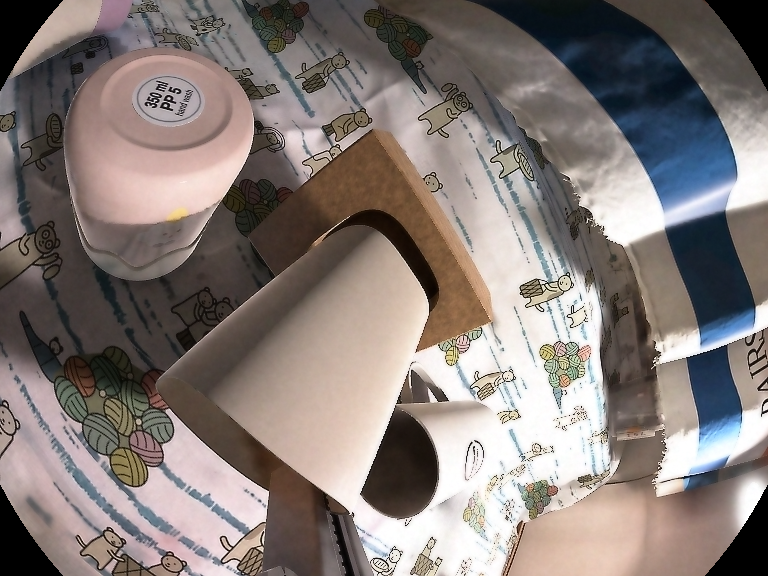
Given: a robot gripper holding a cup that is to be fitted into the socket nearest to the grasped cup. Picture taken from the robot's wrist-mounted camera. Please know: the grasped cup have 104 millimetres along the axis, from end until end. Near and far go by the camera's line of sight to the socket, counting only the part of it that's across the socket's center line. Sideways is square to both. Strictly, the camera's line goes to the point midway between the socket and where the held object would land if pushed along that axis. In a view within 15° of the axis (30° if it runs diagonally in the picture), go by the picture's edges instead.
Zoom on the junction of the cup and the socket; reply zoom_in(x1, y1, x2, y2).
zoom_in(130, 90, 570, 530)
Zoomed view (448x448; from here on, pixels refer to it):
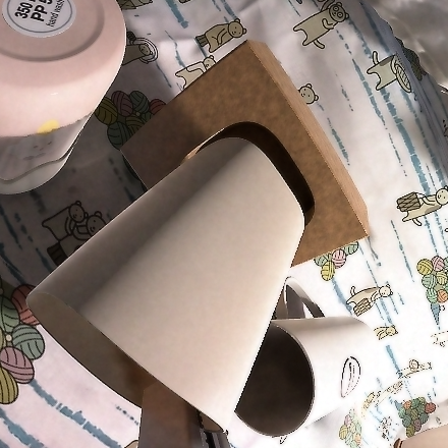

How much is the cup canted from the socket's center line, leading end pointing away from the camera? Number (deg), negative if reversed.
-8

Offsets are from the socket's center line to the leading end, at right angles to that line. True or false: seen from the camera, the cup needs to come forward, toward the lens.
True
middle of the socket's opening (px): (242, 193)
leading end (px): (235, 202)
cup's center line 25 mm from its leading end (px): (214, 230)
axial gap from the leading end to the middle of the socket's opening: 5 mm
